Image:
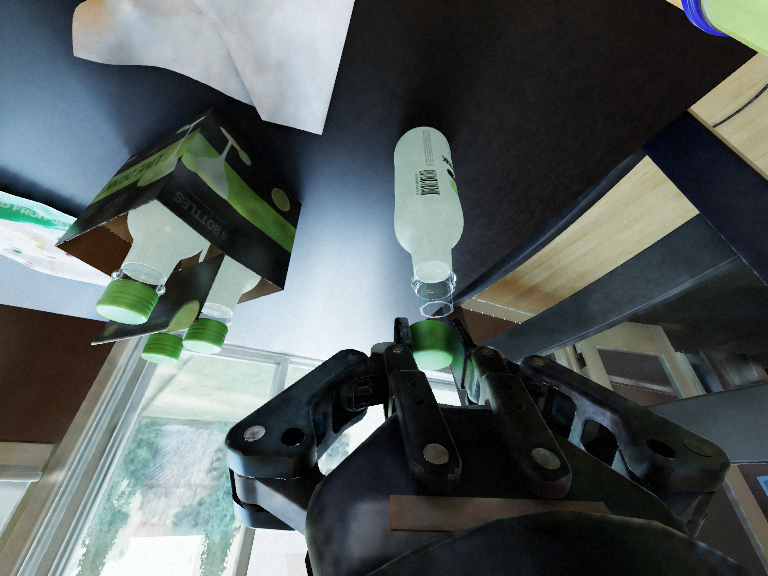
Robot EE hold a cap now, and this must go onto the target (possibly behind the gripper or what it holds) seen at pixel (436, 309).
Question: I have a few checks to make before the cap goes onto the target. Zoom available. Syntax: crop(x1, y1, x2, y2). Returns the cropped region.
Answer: crop(370, 290, 480, 400)
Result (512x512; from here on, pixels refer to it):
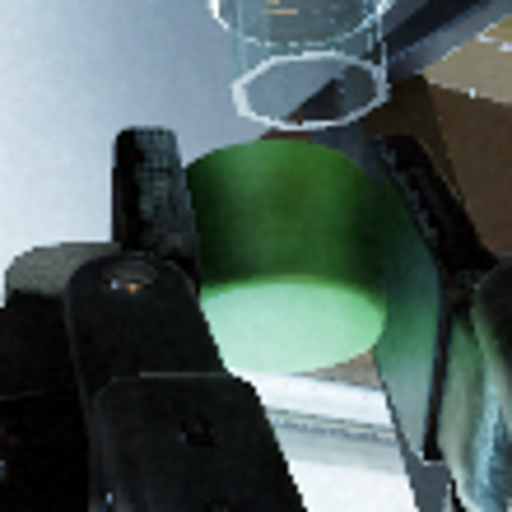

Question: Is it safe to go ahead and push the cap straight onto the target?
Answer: Not yet. Tilt the cap's rear end 6° away from the viewer, pivoting on its leading end. Shift the cap 6.2 mm to the right. Then push it straight on.
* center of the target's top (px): (310,91)
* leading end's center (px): (268,195)
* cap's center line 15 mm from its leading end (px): (277,308)
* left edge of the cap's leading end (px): (163,202)
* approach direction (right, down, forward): [0.01, -0.83, 0.56]
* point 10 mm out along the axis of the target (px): (317,163)
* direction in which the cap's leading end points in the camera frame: [0.02, -0.77, 0.64]
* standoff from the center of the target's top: 13.9 mm
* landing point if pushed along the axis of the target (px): (260,94)
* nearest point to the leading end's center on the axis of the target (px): (320,192)
